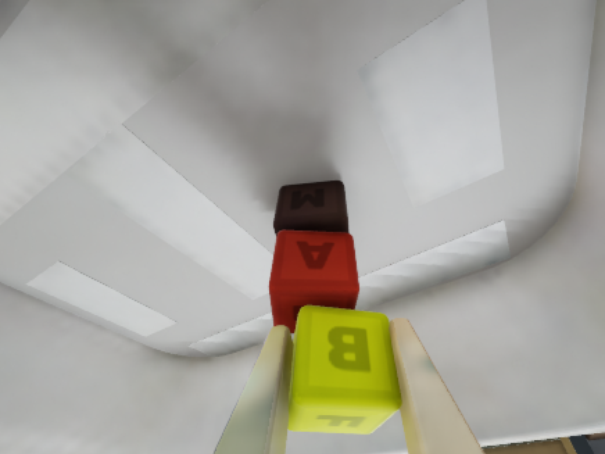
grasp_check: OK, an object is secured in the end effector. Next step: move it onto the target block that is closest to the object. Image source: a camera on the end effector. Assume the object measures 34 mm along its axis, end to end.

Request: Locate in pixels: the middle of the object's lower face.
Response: (336, 329)

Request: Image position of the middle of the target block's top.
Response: (313, 315)

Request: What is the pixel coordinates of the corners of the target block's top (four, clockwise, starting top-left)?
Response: (269, 290), (358, 292), (347, 336), (275, 334)

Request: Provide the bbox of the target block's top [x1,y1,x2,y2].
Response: [269, 290, 358, 336]

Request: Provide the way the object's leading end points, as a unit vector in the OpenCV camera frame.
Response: [-0.01, -0.72, 0.70]

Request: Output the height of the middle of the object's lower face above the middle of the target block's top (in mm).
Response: 2.7 mm

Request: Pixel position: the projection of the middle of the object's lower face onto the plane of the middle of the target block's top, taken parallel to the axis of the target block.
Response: (336, 323)

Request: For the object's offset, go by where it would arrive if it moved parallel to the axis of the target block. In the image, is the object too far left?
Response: No

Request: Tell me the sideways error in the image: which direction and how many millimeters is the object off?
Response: Right, 9.5 mm

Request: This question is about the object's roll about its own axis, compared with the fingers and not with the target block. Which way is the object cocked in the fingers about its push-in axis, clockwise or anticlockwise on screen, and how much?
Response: clockwise, 16°

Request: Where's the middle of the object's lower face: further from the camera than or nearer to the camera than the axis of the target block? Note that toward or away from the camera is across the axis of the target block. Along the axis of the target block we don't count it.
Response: further

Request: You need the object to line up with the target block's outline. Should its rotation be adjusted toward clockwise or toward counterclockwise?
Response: It should be adjusted toward counterclockwise.

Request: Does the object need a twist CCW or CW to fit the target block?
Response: It needs a 6° twist CCW.

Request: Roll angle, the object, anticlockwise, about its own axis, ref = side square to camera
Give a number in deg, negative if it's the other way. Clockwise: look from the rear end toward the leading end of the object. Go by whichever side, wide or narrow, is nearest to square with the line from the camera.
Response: -13

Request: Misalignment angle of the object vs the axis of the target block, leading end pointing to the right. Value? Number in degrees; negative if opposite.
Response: 1
